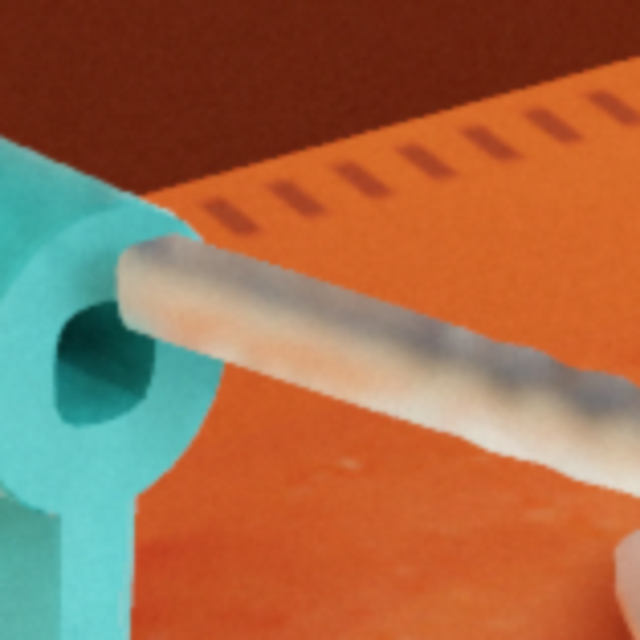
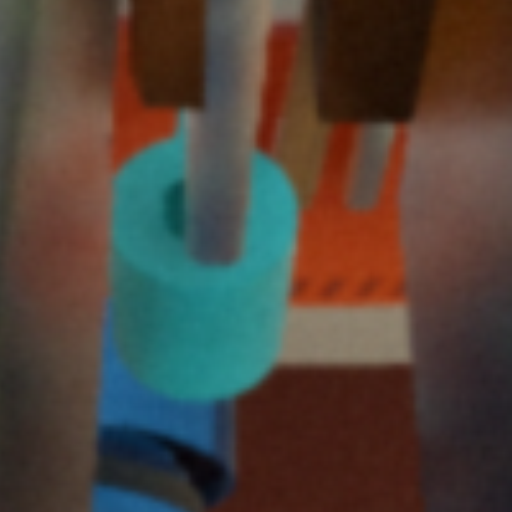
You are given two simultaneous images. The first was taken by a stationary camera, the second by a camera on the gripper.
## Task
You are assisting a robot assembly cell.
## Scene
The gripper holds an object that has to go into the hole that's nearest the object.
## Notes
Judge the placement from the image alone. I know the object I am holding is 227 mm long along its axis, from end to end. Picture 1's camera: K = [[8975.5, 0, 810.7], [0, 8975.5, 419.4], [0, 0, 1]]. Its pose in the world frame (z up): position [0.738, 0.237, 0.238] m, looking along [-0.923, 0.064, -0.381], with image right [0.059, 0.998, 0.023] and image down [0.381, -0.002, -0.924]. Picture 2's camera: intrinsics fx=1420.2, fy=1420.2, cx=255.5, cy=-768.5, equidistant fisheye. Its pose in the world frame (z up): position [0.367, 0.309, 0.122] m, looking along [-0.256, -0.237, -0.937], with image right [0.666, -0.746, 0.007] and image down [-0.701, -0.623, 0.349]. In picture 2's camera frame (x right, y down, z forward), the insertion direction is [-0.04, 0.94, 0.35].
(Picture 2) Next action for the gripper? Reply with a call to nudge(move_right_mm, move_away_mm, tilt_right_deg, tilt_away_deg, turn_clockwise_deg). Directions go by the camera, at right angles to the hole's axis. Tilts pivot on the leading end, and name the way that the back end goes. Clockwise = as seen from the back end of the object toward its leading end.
nudge(-1.3, 6.9, 0, 5, 0)
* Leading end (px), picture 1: [147, 279]
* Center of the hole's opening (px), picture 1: [104, 361]
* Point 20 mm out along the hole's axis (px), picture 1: [334, 467]
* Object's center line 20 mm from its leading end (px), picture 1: [379, 356]
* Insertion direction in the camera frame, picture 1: [-0.68, -0.29, 0.67]
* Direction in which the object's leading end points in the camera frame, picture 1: [-0.68, -0.22, 0.70]
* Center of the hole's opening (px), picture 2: [201, 209]
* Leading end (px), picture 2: [214, 243]
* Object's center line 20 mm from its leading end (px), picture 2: [221, 146]
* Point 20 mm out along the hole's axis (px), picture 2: [204, 97]
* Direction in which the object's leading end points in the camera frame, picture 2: [-0.05, 0.90, 0.42]
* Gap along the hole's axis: 5.4 mm
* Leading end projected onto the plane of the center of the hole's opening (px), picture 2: [213, 269]
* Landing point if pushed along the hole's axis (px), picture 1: [85, 251]
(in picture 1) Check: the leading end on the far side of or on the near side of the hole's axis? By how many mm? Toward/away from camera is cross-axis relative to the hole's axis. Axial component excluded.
4.8 mm to the near side
